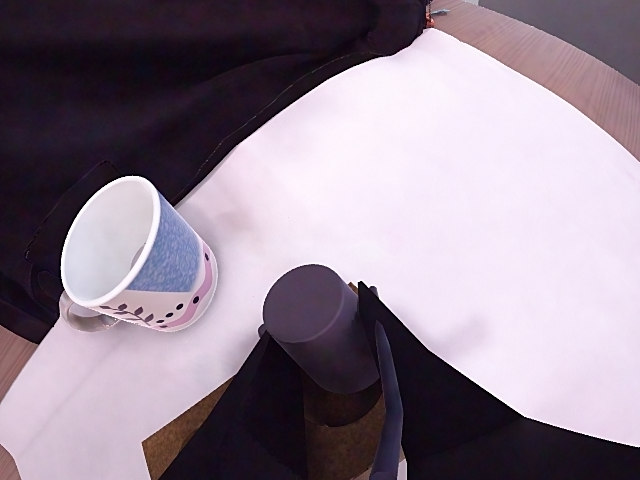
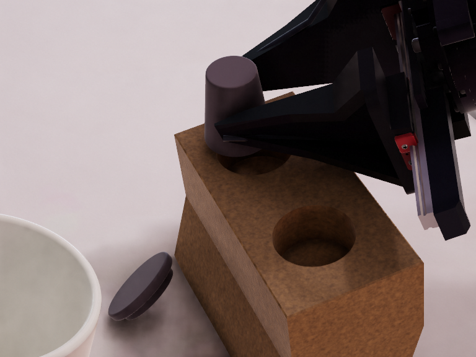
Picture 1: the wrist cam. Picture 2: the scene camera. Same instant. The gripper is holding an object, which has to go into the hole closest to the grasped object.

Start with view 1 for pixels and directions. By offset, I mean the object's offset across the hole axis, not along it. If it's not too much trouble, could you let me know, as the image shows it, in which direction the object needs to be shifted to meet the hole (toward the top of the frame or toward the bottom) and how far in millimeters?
Toward the bottom of the frame, 7.8 mm
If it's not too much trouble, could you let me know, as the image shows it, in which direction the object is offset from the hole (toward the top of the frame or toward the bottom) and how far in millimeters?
Toward the top of the frame, 7.8 mm
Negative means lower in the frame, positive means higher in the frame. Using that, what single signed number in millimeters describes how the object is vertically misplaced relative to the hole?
+7.8 mm
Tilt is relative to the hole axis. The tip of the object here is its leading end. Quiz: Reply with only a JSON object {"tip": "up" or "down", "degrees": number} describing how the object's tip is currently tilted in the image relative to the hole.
{"tip": "up", "degrees": 2}
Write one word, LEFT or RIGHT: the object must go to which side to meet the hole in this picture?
LEFT
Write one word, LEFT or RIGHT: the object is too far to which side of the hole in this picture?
RIGHT
